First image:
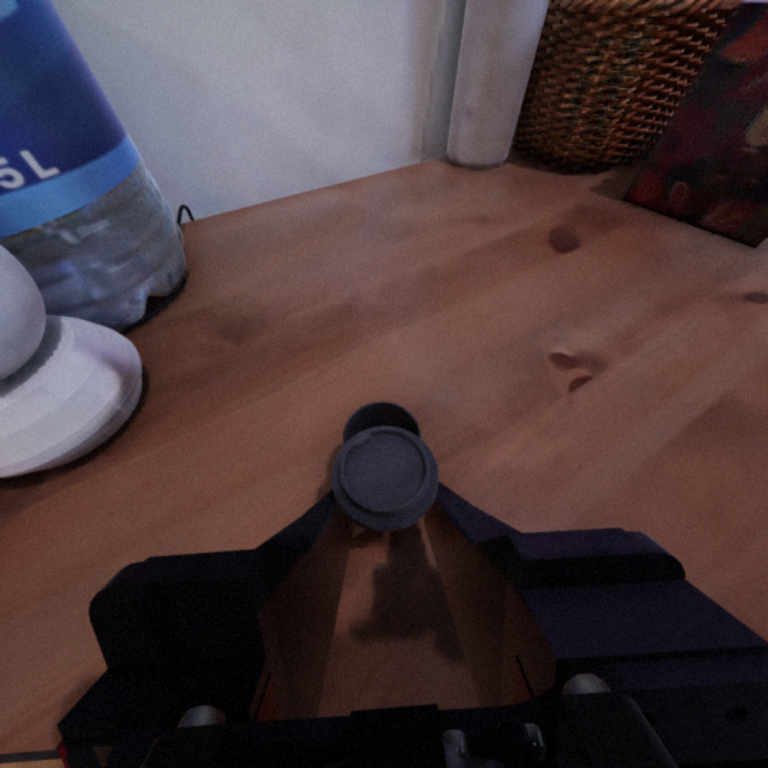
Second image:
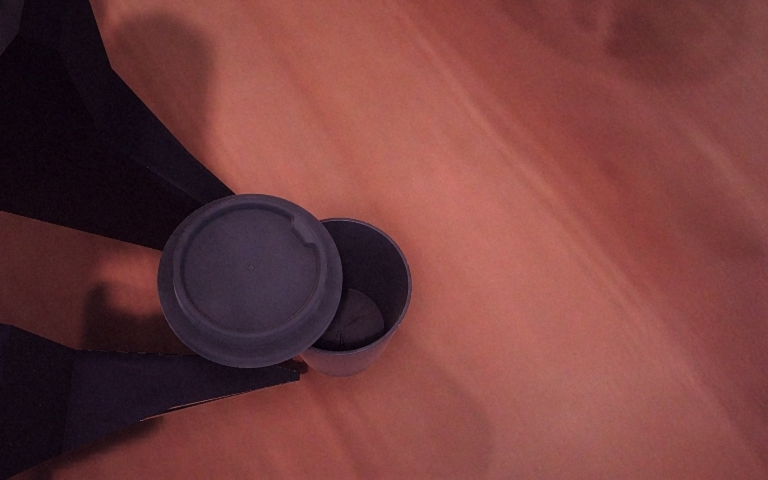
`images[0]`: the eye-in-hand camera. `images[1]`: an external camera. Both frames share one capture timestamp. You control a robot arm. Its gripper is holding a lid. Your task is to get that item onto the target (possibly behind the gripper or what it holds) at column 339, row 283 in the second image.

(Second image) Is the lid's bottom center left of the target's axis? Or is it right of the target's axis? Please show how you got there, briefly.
Bottom at (252, 279), target at (339, 283)
Gap along the axis ≈ 5.1 mm
Pushed straight on, it lands at (254, 287)
Its miss has a component of 83.7 px left
Scale that way ≈ 4.81 px/mm
Offset = 83.7 / 4.81 = 17.4 mm
=> left
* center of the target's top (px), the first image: (381, 435)
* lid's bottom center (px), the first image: (385, 475)
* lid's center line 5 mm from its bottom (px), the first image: (384, 469)
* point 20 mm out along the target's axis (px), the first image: (380, 409)
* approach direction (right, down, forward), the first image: [0.02, 0.56, 0.83]
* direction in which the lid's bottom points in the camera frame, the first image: [0.03, 0.63, 0.77]
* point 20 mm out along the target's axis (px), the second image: (338, 246)
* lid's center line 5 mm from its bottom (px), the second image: (251, 270)
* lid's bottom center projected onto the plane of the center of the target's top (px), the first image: (385, 479)
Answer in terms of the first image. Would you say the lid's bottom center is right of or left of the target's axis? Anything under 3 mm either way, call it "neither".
neither
